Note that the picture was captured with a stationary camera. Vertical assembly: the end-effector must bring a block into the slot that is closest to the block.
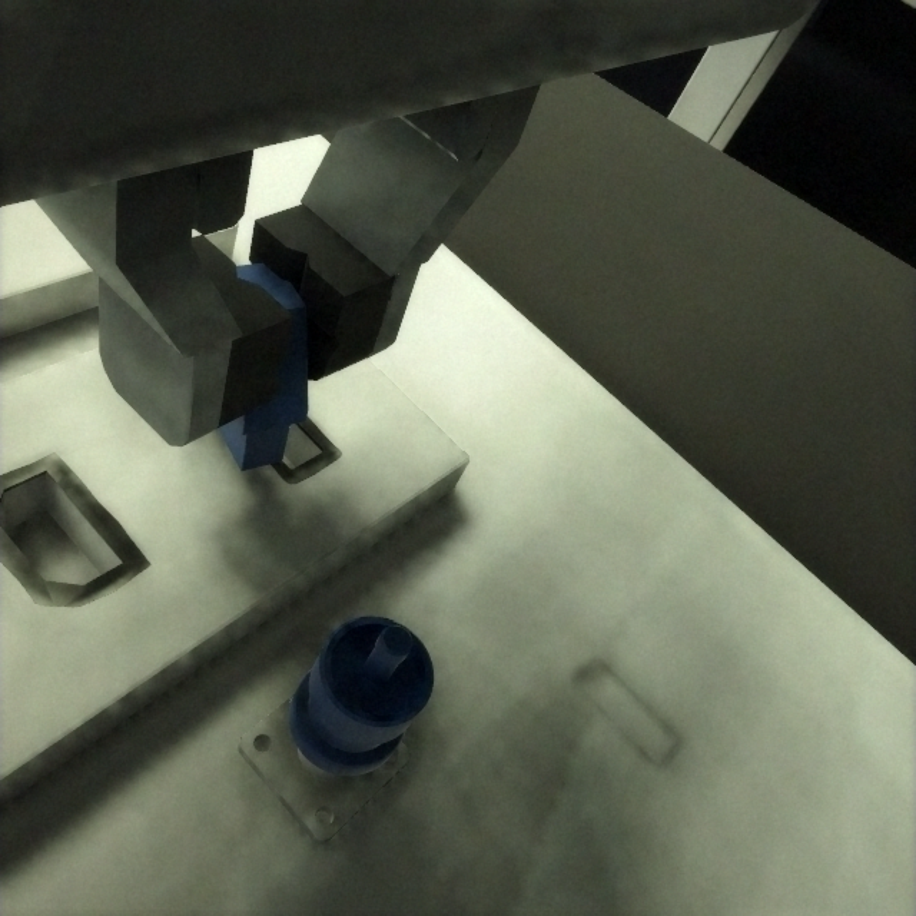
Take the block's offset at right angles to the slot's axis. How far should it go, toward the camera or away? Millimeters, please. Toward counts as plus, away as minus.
-6 mm
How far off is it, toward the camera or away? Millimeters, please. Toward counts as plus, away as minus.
+6 mm
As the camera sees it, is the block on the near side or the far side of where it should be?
the near side
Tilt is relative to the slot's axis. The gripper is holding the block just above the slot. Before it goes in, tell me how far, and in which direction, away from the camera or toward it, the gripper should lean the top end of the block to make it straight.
2.9 degrees, toward the camera
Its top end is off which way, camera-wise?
Away from the camera.
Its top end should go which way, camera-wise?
Toward the camera.
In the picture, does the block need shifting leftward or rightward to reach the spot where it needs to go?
It needs shifting rightward.
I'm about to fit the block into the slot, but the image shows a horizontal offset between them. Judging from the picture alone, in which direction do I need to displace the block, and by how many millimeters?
Right, 5 mm.
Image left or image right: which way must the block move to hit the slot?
Image right
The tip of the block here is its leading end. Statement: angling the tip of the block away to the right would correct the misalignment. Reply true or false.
false
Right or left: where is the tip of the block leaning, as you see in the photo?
right
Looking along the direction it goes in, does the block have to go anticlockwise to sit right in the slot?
Yes
